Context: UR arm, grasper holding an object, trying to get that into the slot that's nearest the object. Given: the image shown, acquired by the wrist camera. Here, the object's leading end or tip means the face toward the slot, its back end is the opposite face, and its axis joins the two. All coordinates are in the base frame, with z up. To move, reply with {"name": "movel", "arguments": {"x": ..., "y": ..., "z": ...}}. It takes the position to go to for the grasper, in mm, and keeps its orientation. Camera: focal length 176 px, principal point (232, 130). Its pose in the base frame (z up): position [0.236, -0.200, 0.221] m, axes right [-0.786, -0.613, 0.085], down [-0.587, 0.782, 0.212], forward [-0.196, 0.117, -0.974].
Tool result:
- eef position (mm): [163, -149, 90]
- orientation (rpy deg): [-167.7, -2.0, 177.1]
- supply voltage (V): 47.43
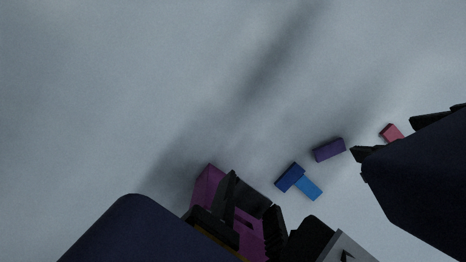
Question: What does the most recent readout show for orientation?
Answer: [-167.7, -2.0, 177.1]
